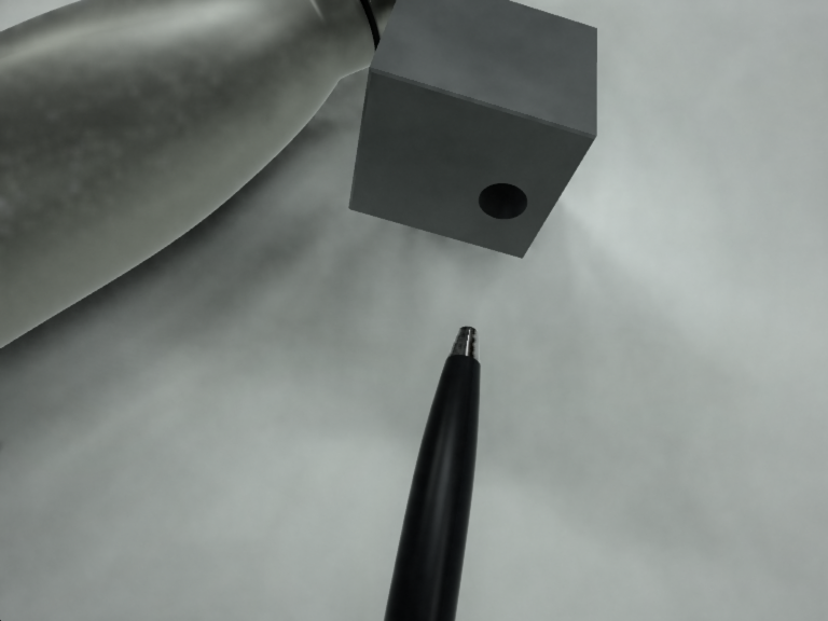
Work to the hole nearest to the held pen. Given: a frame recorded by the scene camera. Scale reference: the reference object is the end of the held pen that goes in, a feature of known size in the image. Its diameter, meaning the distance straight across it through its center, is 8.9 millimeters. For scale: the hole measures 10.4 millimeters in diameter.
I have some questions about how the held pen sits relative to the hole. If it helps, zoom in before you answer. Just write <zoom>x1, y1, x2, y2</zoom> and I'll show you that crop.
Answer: <zoom>230, 0, 710, 480</zoom>
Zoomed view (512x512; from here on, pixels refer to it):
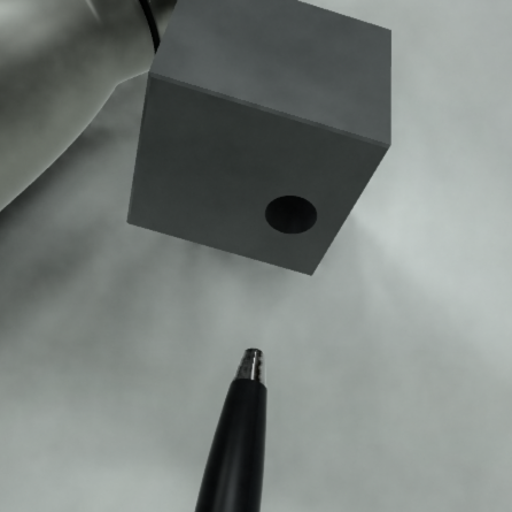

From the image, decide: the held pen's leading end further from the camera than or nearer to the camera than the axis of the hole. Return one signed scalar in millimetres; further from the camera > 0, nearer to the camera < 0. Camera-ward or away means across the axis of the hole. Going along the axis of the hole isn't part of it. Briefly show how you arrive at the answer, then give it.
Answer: Leading end at (254, 352), hole at (290, 215)
Gap along the axis ≈ 36.1 mm
Pushed straight in, it lands at (278, 198)
Its miss has a component of 15.5 px nearer to the camera
Scale that way ≈ 3.78 px/mm
Offset = 15.5 / 3.78 = 4.1 mm
=> -4.1

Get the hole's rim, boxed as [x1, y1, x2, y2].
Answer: [264, 195, 317, 233]

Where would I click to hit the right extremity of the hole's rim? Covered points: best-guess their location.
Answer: (317, 218)

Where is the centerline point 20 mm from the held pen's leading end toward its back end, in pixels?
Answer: (234, 468)

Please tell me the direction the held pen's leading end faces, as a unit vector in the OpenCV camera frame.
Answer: [0.20, -0.80, 0.57]

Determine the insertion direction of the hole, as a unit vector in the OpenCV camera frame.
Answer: [0.19, -0.81, 0.55]

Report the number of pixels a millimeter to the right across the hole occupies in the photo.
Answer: 5.0

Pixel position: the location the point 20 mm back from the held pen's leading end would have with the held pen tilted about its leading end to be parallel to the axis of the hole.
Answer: (236, 469)
